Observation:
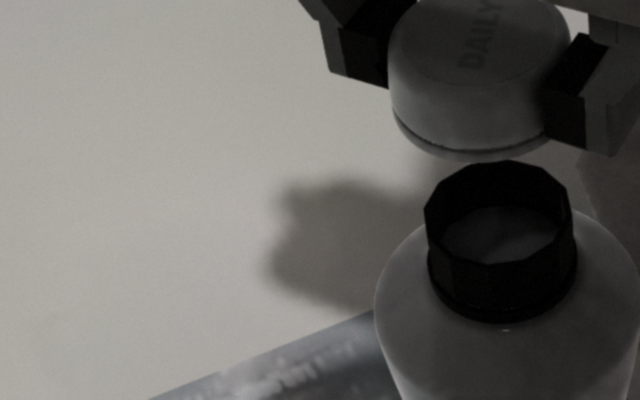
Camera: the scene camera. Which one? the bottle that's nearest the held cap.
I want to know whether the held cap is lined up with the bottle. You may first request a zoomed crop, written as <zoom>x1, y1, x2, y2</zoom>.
<zoom>250, 0, 640, 390</zoom>
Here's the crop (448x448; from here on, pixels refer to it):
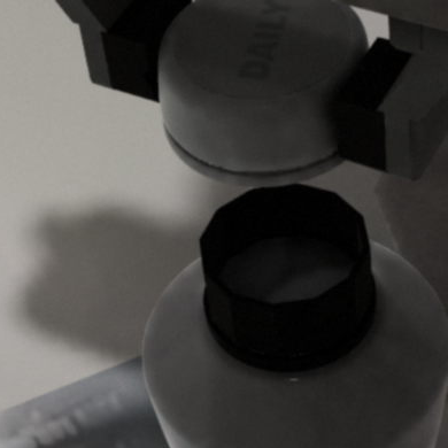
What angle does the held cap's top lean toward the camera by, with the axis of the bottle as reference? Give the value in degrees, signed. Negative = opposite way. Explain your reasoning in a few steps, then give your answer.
If it were straight, the held cap would be seen about 47° from end-on
It's seen about 47° from end-on
Its top leans 47 - 47 = 0°
=> 0
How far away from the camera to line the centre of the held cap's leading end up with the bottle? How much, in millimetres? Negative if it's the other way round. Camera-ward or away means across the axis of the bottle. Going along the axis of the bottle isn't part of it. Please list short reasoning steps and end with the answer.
Bottom at (268, 113), bottle at (283, 243)
Gap along the axis ≈ 31.9 mm
Pushed straight on, it lands at (280, 227)
Its miss has a component of 16.0 px away from the camera
Scale that way ≈ 3.61 px/mm
Offset = 16.0 / 3.61 = 4.4 mm
=> -4.4
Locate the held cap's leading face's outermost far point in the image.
(261, 45)
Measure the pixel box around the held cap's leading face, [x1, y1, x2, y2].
[163, 44, 375, 189]
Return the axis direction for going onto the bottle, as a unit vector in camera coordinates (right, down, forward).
[0.15, 0.68, 0.72]
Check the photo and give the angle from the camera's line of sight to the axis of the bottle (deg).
43°
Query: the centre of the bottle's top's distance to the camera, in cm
35.6 cm
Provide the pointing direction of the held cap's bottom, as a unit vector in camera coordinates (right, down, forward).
[0.15, 0.68, 0.71]
